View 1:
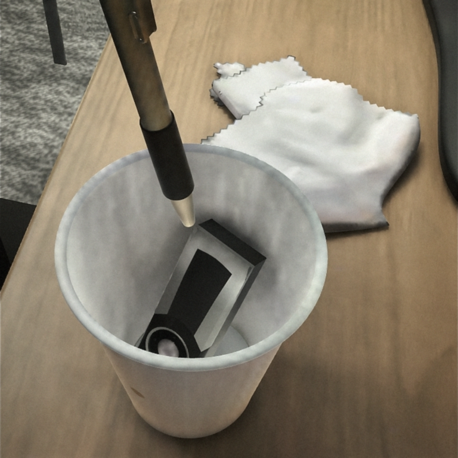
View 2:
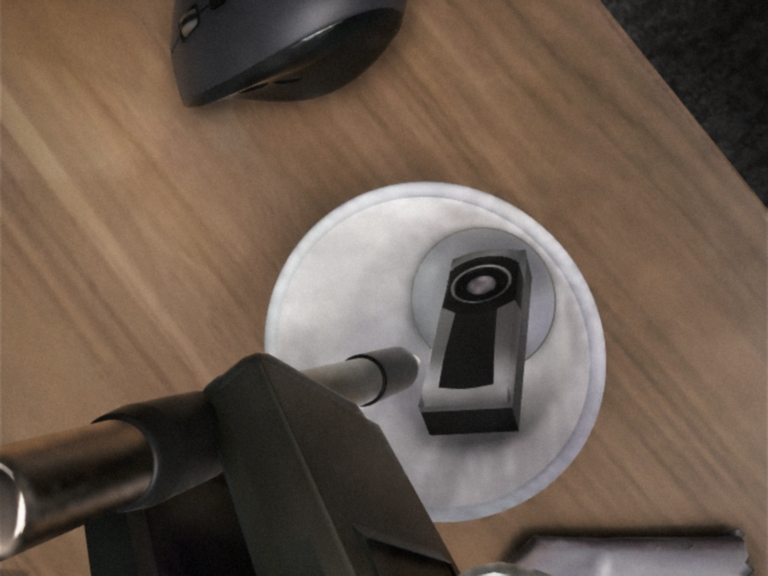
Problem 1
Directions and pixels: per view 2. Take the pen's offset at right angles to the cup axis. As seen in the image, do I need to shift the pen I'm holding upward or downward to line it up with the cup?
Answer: downward
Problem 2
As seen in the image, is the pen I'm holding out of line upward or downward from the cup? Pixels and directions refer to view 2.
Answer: upward
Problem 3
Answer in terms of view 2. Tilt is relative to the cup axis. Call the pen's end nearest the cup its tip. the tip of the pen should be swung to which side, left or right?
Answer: right
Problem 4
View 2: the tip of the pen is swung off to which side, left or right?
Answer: left
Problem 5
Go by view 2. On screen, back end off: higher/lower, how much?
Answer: Higher, 10°
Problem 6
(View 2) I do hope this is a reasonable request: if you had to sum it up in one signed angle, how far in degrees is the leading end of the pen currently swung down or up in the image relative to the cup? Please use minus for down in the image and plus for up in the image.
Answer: -10°
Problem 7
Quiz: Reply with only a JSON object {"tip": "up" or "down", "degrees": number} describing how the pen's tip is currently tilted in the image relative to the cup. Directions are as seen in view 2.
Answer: {"tip": "down", "degrees": 10}
